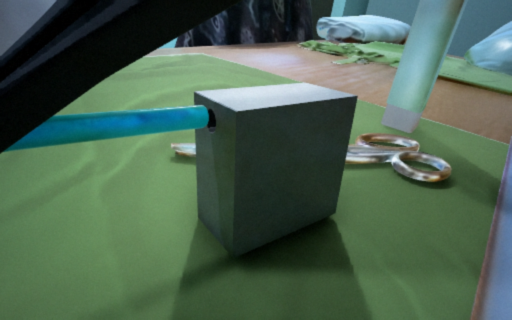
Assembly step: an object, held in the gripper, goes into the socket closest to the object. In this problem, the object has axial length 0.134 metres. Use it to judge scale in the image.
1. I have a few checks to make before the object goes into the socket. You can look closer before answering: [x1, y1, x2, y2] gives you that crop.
[130, 70, 240, 180]
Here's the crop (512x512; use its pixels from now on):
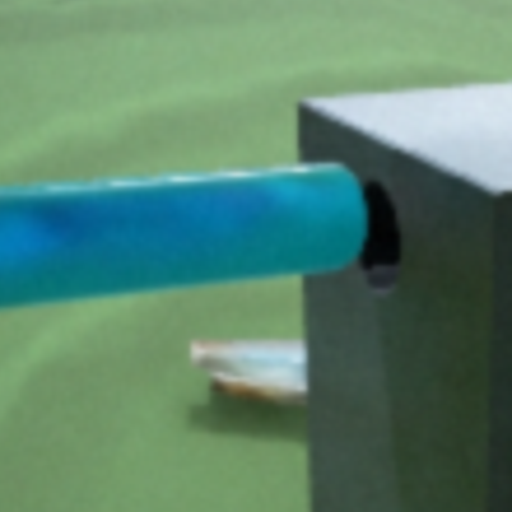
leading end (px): [349, 215]
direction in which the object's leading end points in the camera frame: [0.81, -0.17, 0.56]
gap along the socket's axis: 2.7 mm
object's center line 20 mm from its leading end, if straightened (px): [72, 251]
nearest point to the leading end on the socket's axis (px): [344, 243]
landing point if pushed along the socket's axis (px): [383, 210]
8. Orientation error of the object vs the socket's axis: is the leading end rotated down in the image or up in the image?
down
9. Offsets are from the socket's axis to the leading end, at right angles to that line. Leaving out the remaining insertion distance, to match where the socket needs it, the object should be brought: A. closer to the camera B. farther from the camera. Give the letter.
B
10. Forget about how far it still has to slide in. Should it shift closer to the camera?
No
